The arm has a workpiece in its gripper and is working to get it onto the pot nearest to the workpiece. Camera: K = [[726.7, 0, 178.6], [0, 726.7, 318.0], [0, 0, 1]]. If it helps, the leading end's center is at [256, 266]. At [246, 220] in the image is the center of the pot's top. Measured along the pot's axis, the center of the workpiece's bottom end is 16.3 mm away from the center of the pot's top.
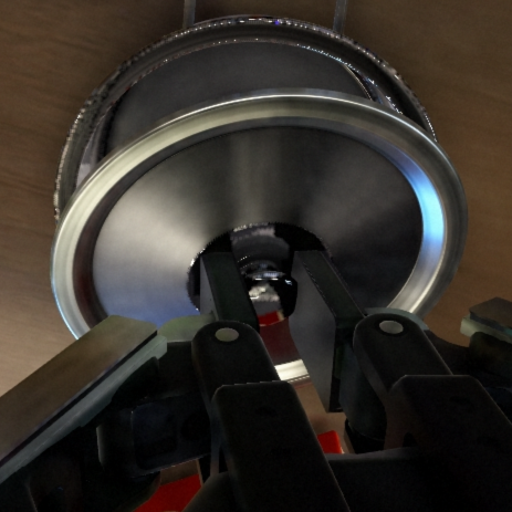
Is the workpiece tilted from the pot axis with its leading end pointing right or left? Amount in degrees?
5° left
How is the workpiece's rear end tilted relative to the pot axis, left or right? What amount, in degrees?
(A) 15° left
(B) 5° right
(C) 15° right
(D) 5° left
B
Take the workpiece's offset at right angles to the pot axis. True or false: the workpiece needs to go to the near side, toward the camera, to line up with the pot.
True
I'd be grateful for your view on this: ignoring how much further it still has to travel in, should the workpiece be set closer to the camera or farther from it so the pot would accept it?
closer
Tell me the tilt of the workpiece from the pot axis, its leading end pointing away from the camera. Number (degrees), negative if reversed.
-13
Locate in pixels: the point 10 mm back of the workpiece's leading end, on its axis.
[263, 296]
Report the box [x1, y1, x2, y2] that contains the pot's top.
[53, 16, 445, 368]
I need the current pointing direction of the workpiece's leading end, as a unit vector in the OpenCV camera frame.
[-0.08, -0.74, 0.66]
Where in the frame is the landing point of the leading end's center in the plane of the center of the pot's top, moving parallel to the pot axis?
[253, 233]
